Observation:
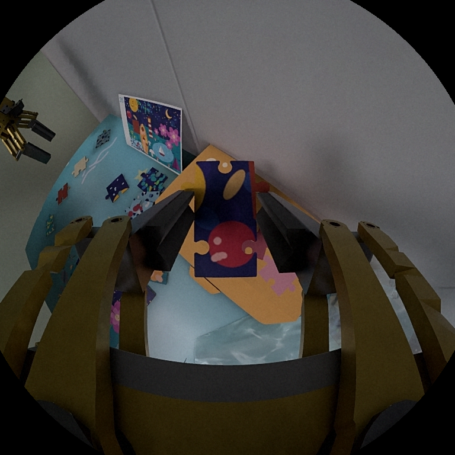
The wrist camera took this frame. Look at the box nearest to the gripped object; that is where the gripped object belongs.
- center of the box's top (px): x=251, y=223
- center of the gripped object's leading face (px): x=225, y=217
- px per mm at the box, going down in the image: 0.8
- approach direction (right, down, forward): [0.06, 0.21, 0.97]
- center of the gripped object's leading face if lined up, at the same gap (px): x=257, y=200
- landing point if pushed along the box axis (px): x=230, y=234
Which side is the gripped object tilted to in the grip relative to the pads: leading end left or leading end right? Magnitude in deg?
Unclear from this view: somewhere between 28° left and 57° right. I'd look again from closer, or from another side.
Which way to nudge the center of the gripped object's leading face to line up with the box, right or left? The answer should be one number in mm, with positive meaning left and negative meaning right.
-24
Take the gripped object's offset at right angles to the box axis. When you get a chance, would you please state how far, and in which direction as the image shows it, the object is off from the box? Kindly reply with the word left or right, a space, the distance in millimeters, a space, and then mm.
left 24 mm
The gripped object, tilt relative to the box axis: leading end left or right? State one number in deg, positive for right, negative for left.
-4
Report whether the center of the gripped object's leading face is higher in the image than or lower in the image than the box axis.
lower
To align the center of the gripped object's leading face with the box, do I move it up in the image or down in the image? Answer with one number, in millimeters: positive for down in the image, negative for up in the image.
-13
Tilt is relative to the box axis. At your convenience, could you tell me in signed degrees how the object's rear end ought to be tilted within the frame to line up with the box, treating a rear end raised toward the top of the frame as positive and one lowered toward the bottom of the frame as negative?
+8°
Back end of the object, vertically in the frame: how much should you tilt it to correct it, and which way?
8°, up
